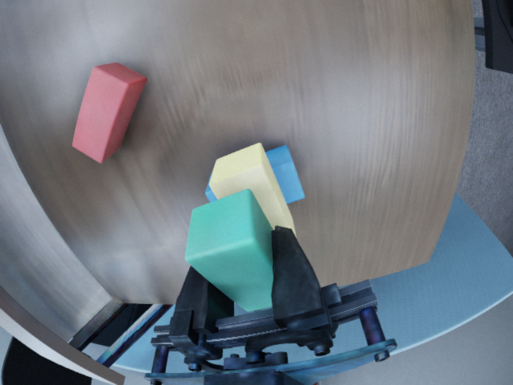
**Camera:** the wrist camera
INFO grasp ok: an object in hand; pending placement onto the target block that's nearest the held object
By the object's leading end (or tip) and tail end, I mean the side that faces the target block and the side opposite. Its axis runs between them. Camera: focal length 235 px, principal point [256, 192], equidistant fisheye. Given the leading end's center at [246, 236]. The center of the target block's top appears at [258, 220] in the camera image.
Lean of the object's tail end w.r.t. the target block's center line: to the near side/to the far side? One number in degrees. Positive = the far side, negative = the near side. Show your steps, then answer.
Leading end at [246, 236]
20 mm back along its center line: [248, 268]
If it were straight, that would be at [245, 265]
The difference has a component of 2.8 px to the far side
At about 1.3 px/mm, that's 2.8 / 1.3 = 2.2 mm
Its tail end leans asin(2.2 / 20) = 6° that way, so its leading end points to the near side
So: 6

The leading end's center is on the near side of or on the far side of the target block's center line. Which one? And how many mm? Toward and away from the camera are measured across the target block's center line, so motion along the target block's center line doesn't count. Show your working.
Leading end at [246, 236], target block at [258, 220]
Gap along the axis ≈ 7.8 mm
Pushed straight on, it lands at [246, 226]
Its miss has a component of 6.5 px to the far side
Scale that way ≈ 1.37 px/mm
Offset = 6.5 / 1.37 = 4.7 mm
So: Far side, 4.7 mm

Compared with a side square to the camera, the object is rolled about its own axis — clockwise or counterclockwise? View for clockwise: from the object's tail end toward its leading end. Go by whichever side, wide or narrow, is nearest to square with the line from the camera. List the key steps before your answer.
Across its leading end, its midline runs from [221, 244] to [273, 228]
Square to the camera, that would run from [218, 238] to [274, 234]
So it's rolled about 22° counterclockwise
So: Counterclockwise

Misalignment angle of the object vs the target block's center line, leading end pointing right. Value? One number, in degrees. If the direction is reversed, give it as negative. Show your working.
Leading end at [246, 236]
20 mm back along its center line: [248, 268]
If it were straight, that would be at [245, 265]
The difference has a component of 2.7 px right
At about 2.11 px/mm, that's 2.7 / 2.11 = 1.3 mm
Its tail end leans asin(1.3 / 20) = 4° that way, so its leading end points left
So: -4
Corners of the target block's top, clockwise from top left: [206, 184], [262, 163], [299, 248], [254, 261]
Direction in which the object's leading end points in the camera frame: [-0.08, -0.64, 0.77]
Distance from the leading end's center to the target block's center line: 7.9 mm
